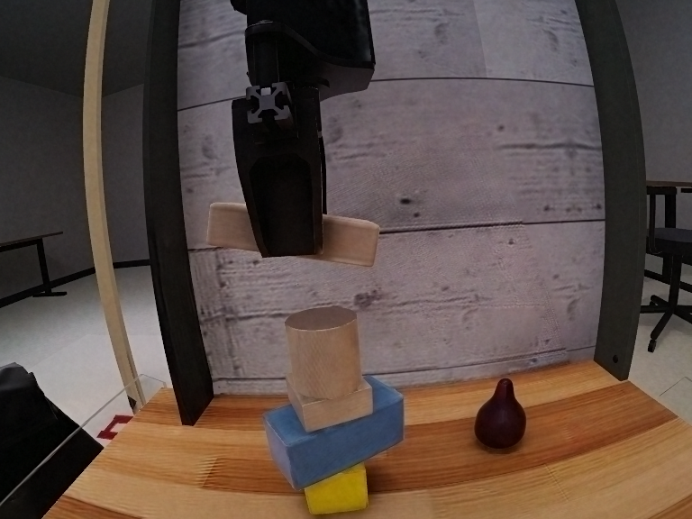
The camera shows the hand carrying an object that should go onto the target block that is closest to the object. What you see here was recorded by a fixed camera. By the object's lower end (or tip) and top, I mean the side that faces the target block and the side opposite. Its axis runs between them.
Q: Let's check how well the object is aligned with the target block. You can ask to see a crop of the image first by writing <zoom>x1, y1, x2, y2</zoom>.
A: <zoom>150, 140, 440, 430</zoom>
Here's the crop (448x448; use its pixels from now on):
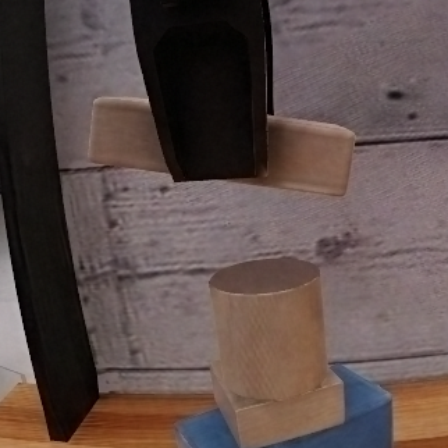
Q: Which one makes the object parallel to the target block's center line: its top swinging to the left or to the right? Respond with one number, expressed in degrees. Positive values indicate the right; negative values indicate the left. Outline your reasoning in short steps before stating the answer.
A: Lower end at [219, 172]
10 mm back along its center line: [224, 133]
If it were straight, that would be at [215, 133]
The difference has a component of 9.2 px to the right
At about 3.98 px/mm, that's 9.2 / 3.98 = 2.3 mm
Its top leans asin(2.3 / 10) = 13° that way, so its lower end points to the left
Final answer: -13
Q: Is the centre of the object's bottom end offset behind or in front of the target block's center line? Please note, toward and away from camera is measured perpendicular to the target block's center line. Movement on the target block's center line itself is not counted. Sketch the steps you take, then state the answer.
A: Lower end at [219, 172], target block at [264, 274]
Gap along the axis ≈ 27.5 mm
Pushed straight on, it lands at [231, 275]
Its miss has a component of 2.4 px away from the viewer
Scale that way ≈ 1.22 px/mm
Offset = 2.4 / 1.22 = 2.0 mm
Final answer: Behind
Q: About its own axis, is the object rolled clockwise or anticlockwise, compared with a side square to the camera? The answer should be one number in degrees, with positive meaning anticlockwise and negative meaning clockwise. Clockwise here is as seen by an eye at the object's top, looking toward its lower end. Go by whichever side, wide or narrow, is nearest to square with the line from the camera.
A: -4
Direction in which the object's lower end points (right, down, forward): [-0.14, 0.98, 0.15]
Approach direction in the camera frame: [0.09, 0.98, 0.17]
